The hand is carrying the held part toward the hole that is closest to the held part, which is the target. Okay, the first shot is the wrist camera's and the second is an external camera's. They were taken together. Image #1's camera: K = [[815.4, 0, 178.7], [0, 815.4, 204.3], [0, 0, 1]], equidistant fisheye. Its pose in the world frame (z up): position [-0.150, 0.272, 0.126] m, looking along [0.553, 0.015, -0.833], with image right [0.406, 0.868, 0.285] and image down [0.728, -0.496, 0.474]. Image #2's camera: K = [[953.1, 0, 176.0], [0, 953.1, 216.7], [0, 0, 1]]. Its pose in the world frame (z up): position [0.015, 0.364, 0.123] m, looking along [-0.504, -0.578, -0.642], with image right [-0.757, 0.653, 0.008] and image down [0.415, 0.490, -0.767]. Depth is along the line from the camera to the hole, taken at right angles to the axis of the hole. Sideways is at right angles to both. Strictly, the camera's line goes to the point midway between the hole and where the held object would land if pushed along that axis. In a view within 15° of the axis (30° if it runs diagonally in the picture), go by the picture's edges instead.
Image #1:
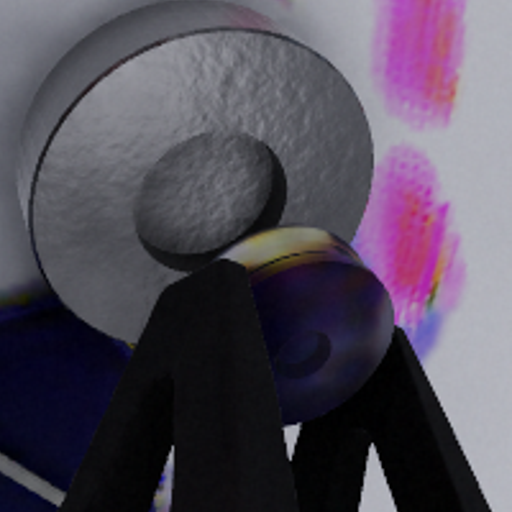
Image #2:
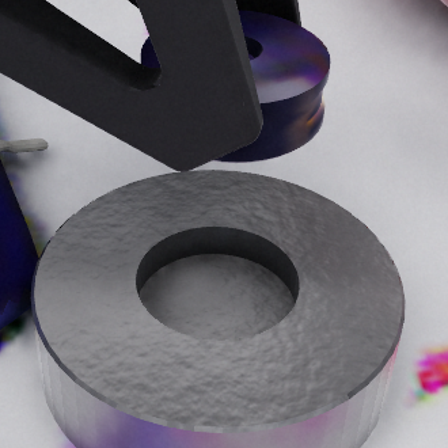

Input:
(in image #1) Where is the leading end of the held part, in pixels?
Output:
[273, 306]

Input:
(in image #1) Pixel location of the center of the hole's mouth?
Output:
[212, 205]

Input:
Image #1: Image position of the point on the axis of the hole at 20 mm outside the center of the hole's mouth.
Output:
[253, 266]

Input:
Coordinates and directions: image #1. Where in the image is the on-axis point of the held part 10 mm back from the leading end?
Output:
[299, 349]

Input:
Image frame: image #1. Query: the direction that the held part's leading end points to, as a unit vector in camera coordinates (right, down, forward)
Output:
[-0.26, -0.47, 0.84]

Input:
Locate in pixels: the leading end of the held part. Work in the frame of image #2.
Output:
[232, 114]

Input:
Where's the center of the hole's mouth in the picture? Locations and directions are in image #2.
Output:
[217, 279]

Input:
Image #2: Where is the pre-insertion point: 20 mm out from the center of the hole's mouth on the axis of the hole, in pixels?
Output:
[221, 188]

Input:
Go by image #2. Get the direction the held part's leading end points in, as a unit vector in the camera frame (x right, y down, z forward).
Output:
[-0.01, 0.78, 0.62]

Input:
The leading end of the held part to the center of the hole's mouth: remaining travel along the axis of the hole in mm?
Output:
32.6 mm

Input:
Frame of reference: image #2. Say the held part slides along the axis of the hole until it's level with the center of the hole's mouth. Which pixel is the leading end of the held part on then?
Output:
[223, 270]

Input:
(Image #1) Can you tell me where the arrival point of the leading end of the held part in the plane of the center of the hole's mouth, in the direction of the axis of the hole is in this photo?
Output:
[202, 198]

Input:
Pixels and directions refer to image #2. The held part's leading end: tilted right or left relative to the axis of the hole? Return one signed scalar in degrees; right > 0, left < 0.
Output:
0

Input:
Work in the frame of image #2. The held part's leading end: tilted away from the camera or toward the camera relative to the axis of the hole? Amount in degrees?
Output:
Toward, 1 deg

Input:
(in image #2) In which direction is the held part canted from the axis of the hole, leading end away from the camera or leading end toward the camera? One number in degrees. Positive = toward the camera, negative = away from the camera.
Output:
1

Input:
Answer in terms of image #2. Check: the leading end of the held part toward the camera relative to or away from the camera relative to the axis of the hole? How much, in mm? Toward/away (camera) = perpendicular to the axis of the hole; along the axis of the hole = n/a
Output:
Away, 2.5 mm

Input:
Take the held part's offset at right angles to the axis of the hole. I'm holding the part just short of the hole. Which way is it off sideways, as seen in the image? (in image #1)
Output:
Left.
